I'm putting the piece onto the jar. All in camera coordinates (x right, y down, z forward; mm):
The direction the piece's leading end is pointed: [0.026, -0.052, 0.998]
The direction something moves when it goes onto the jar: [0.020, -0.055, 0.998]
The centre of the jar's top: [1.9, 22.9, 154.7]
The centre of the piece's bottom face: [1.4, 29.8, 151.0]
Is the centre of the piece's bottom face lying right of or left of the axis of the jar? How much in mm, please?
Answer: Left, 0.4 mm
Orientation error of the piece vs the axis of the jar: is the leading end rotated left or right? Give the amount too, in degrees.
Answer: 0 degrees
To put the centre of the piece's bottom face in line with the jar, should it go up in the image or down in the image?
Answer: Up
